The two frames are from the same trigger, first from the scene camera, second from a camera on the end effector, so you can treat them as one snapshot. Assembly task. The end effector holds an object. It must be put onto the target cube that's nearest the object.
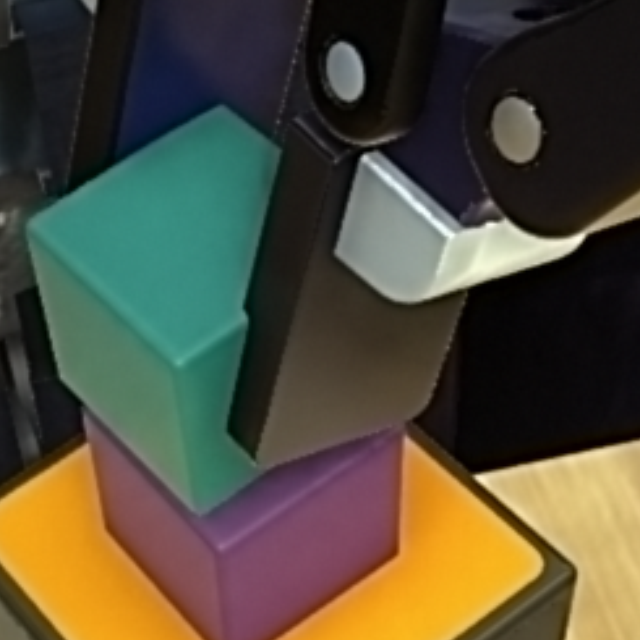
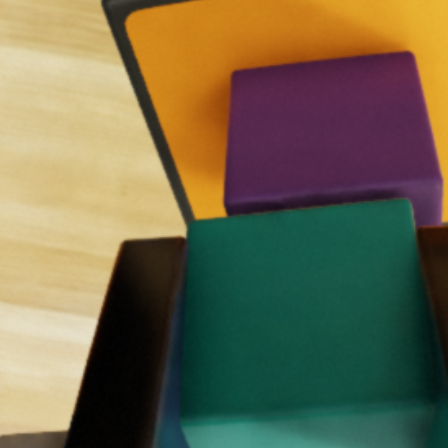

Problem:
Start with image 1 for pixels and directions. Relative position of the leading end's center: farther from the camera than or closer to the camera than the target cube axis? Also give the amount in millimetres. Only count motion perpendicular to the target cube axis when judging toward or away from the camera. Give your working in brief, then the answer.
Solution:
Image 1: leading end at (218, 383), target cube at (239, 413)
Image 2: leading end at (311, 271), target cube at (341, 261)
Let g be the gap along the axis, d the offset away from image 1's camera, and s the offset to the right in image 1
s ≈ -2.0 mm
In image 1 it looks 3.3 mm out along the axis: 0.61 g + 0.79 d + 0.01 s = 3.3
In image 2 it looks 1.0 mm out along the axis: 0.79 g - 0.33 d - 0.52 s = 1.0
Solving: g = 1.3 mm, d = 3.2 mm
Final answer: 3.2 mm farther
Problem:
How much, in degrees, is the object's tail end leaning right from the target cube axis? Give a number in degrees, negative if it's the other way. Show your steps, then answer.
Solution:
Leading end at (218, 383)
20 mm back along its center line: (202, 259)
If it were straight, that would be at (207, 258)
The difference has a component of 4.8 px left
At about 10.14 px/mm, that's 4.8 / 10.14 = 0.5 mm
Its tail end leans asin(0.5 / 20) = 1° that way, so its leading end points right
Final answer: -1
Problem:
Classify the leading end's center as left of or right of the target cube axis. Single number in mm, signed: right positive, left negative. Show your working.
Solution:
Leading end at (218, 383), target cube at (239, 413)
Gap along the axis ≈ 1.3 mm
Pushed straight on, it lands at (219, 391)
Its miss has a component of 18.8 px left
Scale that way ≈ 9.33 px/mm
Offset = 18.8 / 9.33 = 2.0 mm
Final answer: -2.0
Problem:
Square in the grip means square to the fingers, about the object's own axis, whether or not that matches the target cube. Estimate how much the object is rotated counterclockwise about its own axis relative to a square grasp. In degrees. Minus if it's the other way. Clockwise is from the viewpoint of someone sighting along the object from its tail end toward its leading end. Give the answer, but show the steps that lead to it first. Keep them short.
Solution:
Across its leading end, its midline runs from (126, 447) to (308, 322)
Square in the fingers, that would run from (119, 439) to (315, 329)
So it's rolled about 6° counterclockwise
Final answer: +6
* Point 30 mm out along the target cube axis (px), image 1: (225, 218)
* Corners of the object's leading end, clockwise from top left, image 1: (57, 378), (235, 260), (386, 389), (200, 521)
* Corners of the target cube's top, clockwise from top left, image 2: (219, 202), (445, 180), (440, 309), (256, 325)
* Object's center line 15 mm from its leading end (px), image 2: (313, 380)
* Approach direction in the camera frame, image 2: [0.02, -0.77, 0.63]
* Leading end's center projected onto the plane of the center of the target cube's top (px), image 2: (311, 263)
